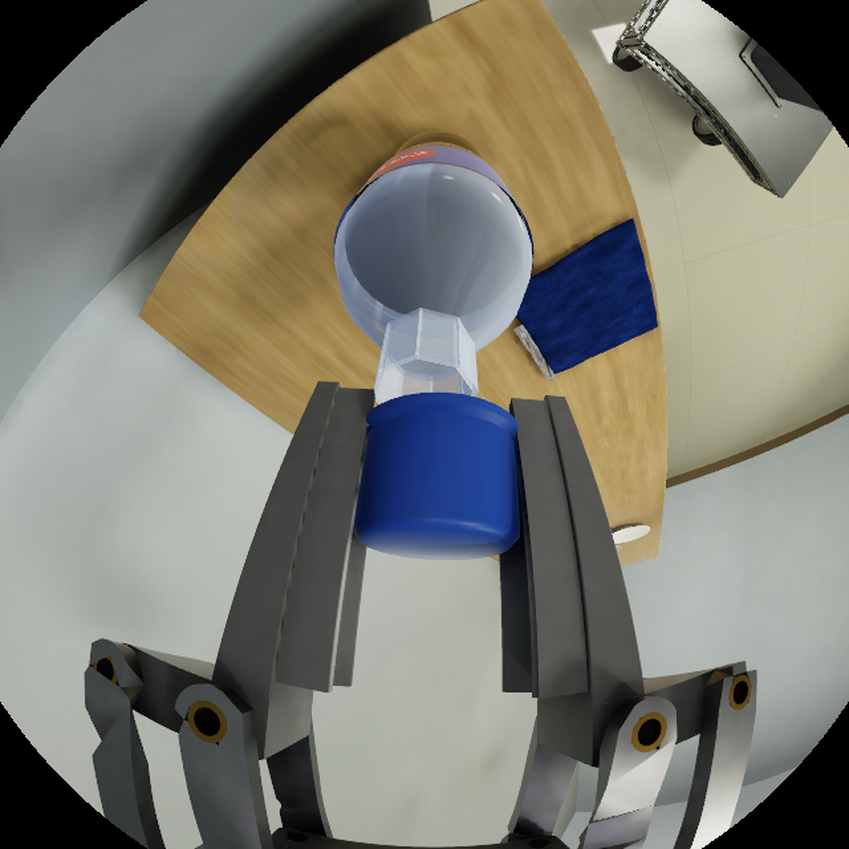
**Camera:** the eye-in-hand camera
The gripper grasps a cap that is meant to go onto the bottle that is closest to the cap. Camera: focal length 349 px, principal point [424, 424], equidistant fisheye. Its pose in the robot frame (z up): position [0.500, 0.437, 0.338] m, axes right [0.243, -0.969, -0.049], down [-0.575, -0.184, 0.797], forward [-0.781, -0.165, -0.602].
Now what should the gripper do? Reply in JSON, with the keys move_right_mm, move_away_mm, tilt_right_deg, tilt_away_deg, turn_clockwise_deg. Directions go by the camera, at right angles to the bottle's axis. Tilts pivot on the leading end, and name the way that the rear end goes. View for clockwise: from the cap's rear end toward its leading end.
{"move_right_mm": -4.3, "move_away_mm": 7.0, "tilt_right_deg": 0, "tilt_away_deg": -6, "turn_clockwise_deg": 0}
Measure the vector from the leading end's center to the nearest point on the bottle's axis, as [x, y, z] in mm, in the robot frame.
[-7.8, 2.6, 0.0]
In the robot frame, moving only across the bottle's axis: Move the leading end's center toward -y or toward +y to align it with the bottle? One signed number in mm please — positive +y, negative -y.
2.6
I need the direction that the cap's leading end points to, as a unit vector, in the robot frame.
[0.10, 0.02, -0.99]
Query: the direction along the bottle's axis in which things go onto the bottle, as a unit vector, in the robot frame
[0.00, 0.00, -1.00]
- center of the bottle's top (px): [423, 394]
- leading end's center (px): [440, 439]
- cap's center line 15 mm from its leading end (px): [437, 508]
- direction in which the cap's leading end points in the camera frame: [0.05, -0.86, 0.51]
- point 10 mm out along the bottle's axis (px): [421, 425]
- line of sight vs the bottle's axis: 48 deg
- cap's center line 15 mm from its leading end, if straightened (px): [438, 505]
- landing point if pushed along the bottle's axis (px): [441, 376]
